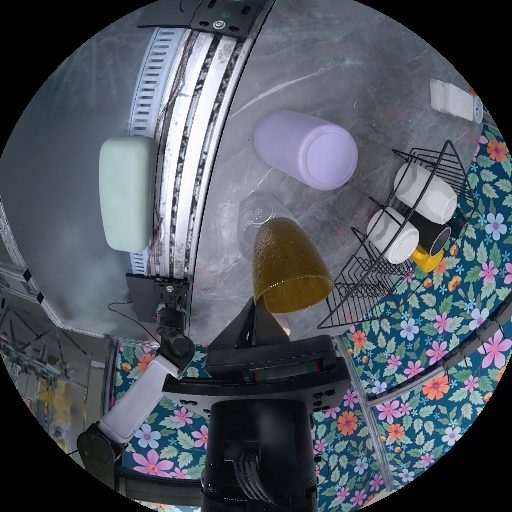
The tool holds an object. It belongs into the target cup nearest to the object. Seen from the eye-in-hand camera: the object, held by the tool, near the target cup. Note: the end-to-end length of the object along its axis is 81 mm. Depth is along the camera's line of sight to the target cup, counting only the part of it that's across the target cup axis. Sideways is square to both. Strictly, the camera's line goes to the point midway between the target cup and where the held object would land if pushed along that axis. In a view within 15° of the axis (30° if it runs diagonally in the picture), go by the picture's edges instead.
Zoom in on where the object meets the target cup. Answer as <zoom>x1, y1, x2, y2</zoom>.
<zoom>190, 130, 380, 320</zoom>
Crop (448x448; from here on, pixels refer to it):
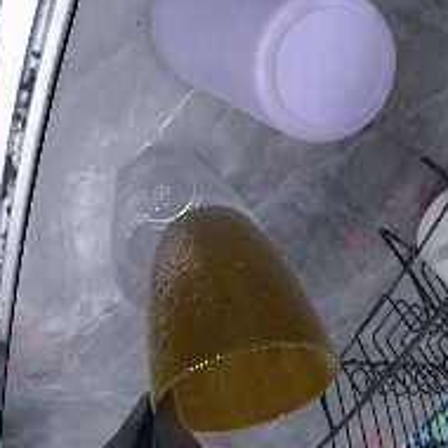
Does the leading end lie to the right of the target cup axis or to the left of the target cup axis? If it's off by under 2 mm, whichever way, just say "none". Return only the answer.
right
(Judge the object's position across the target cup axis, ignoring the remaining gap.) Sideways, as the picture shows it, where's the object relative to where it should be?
Too far right
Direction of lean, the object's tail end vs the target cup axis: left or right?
left
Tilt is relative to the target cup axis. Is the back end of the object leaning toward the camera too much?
No
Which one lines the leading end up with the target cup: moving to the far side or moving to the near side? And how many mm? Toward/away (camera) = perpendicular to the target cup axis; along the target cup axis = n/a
18 mm to the far side
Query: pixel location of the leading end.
(206, 242)
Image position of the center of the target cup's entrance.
(192, 265)
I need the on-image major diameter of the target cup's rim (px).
147
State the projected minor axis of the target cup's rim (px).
113
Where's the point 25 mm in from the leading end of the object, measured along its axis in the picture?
(218, 282)
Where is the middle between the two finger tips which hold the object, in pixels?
(160, 403)
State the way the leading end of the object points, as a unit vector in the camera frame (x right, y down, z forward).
[-0.13, -0.78, 0.61]
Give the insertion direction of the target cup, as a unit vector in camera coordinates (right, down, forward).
[-0.18, -0.65, 0.74]
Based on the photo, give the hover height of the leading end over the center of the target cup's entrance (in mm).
11
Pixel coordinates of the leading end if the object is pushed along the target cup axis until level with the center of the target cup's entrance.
(201, 231)
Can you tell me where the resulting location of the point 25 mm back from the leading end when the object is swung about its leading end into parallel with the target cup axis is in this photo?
(222, 275)
